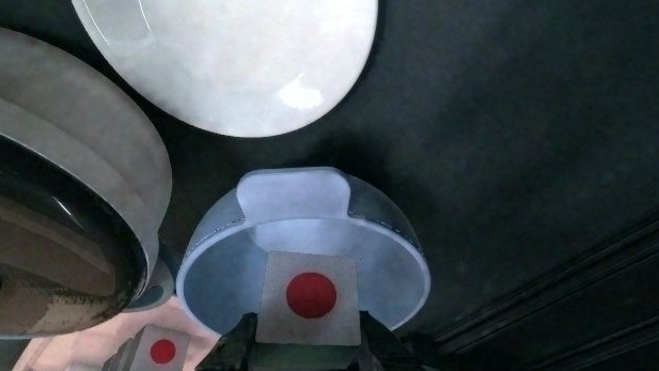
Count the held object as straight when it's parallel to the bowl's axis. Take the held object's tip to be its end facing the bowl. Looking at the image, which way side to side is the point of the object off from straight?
Right

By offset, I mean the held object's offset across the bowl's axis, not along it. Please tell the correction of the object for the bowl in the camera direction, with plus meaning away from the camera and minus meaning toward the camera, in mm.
+28.5 mm

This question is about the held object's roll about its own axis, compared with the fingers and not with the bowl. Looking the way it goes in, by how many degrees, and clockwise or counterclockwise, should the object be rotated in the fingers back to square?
It should be rotated 5° counterclockwise back to square.

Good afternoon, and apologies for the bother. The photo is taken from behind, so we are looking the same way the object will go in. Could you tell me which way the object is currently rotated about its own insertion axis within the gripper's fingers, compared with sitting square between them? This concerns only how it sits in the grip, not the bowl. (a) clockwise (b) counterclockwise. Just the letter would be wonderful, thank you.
a

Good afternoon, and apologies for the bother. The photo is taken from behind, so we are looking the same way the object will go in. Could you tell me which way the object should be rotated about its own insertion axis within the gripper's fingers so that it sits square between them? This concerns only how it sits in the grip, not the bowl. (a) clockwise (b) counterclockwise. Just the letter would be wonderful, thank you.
b
